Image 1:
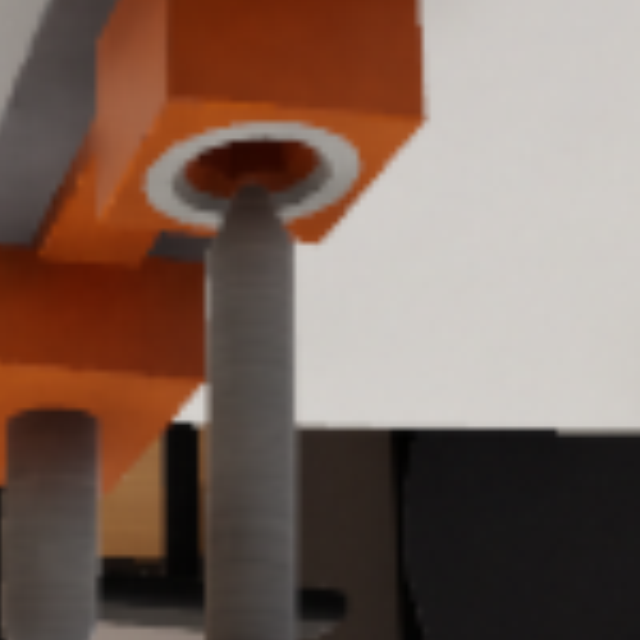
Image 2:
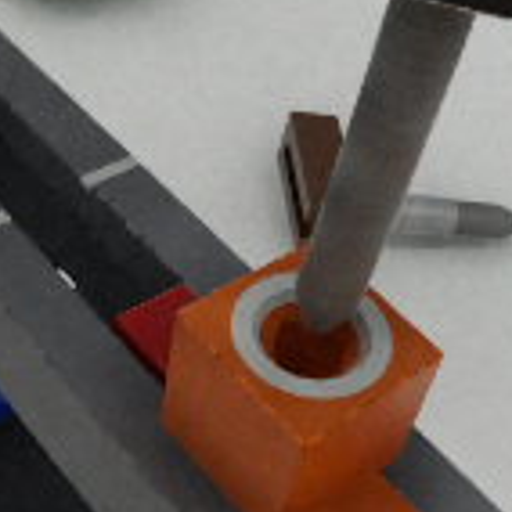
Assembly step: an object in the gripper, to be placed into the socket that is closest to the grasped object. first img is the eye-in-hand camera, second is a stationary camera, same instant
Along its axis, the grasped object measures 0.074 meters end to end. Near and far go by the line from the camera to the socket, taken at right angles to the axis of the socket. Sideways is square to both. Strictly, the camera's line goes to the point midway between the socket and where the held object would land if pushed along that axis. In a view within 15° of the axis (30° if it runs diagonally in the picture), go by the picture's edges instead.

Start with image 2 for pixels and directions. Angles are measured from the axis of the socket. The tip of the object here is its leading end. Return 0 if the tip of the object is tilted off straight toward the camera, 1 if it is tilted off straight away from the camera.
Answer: 1
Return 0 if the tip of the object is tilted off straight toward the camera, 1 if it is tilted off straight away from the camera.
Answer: 1
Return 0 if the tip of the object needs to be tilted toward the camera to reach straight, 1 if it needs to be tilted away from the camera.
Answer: 0
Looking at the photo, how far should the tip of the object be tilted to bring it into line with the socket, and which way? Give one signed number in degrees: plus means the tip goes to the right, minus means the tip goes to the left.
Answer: 3°
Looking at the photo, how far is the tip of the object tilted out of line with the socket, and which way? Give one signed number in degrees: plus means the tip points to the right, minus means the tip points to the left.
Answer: -3°
